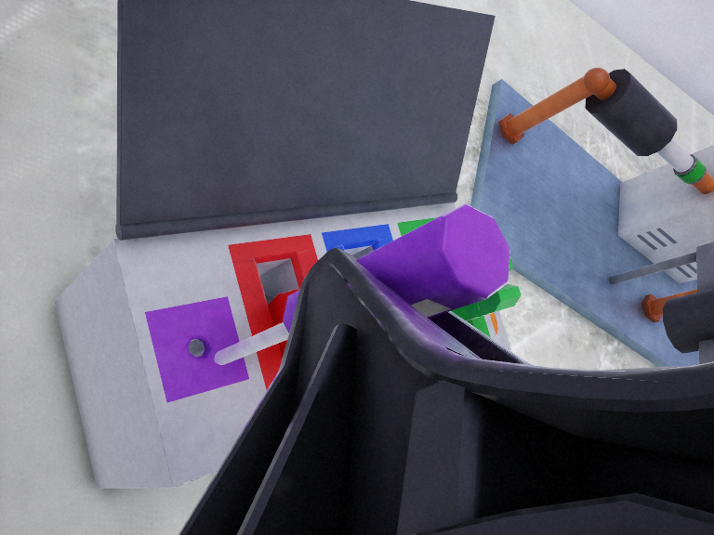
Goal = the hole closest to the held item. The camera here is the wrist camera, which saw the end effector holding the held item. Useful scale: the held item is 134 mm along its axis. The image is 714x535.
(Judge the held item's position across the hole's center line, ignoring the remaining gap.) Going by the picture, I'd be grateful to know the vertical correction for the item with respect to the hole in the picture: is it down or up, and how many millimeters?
Up, 6.9 mm
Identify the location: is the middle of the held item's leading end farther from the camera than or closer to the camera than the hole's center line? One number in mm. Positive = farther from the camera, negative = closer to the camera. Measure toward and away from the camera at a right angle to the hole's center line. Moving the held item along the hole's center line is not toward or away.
-3.7
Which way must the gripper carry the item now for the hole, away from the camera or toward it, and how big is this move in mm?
Away from the camera, 3.7 mm.
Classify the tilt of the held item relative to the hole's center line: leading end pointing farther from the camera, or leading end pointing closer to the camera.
Farther
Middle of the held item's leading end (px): (217,359)
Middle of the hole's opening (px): (198,346)
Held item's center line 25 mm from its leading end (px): (245,347)
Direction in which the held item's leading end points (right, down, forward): [-0.53, 0.27, 0.80]
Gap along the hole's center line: 18.6 mm
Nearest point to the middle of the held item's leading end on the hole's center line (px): (219,337)
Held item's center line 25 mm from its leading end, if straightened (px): (249,347)
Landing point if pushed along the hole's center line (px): (197,367)
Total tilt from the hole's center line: 3 deg
